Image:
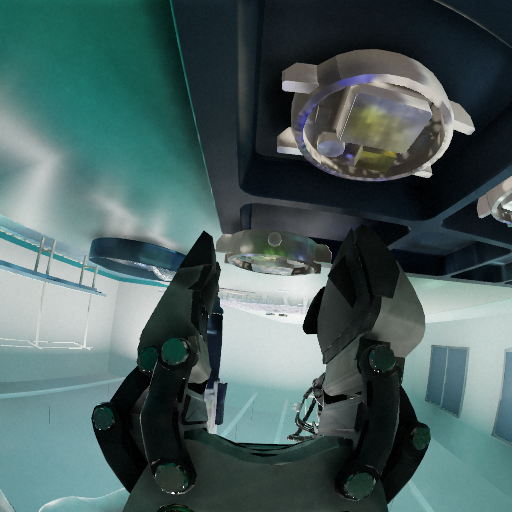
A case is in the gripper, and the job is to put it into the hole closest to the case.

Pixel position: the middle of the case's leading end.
(274, 242)
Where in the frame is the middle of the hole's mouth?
(313, 242)
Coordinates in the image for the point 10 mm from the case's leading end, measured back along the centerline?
(272, 267)
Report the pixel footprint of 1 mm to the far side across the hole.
0.7
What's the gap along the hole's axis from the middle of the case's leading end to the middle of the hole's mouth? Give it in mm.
3.5 mm
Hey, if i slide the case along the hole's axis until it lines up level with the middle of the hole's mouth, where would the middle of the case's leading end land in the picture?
(275, 234)
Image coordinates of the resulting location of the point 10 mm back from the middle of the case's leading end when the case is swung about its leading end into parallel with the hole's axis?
(272, 267)
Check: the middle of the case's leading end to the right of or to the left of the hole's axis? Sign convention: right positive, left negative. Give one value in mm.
-16.2
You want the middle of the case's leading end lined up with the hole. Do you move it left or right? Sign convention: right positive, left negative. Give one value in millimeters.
+16.2
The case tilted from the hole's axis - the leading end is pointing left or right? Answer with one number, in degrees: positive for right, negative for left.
+1
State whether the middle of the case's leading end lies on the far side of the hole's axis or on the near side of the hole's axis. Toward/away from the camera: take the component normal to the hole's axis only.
near side
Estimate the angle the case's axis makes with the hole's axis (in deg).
1
